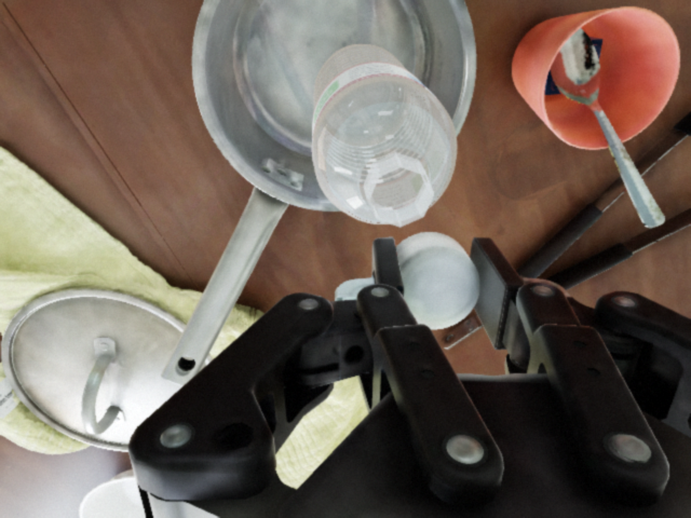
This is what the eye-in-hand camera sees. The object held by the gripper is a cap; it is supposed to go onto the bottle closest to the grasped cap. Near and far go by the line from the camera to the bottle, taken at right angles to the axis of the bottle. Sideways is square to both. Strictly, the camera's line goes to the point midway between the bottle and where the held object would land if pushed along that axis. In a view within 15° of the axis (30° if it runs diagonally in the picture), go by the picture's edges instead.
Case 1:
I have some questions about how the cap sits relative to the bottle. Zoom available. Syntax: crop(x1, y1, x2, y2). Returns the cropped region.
crop(270, 130, 510, 370)
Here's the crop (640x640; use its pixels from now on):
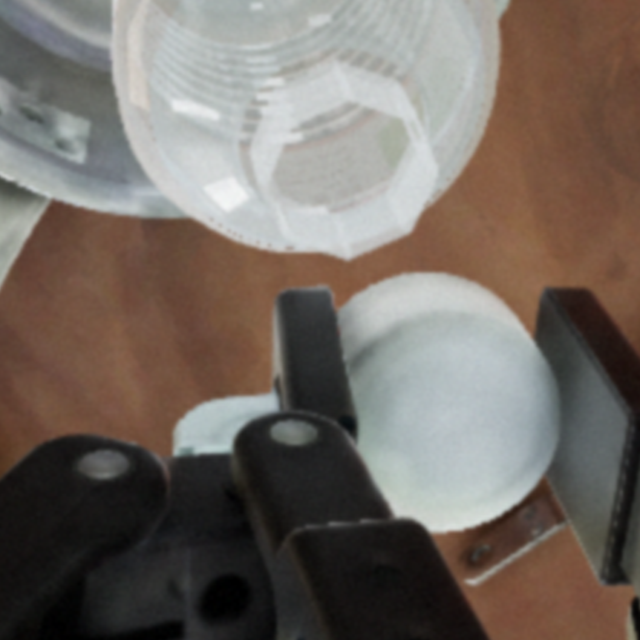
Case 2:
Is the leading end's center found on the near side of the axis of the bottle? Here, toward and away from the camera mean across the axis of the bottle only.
no
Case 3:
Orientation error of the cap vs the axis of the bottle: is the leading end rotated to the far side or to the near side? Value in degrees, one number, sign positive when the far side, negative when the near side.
11
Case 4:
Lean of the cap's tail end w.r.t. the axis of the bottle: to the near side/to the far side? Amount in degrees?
near side, 11 degrees
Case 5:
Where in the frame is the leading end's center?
[420, 379]
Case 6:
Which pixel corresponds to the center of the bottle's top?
[348, 178]
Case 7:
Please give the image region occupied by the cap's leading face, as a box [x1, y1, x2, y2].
[307, 271, 532, 482]
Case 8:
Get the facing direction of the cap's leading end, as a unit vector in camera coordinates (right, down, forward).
[-0.01, -0.33, 0.95]
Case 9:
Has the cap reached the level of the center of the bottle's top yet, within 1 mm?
no
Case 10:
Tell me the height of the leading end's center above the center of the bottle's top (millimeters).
17 mm
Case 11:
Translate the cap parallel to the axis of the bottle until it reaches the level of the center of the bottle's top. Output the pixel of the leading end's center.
[397, 320]
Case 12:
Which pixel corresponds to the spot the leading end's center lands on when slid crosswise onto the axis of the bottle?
[368, 229]
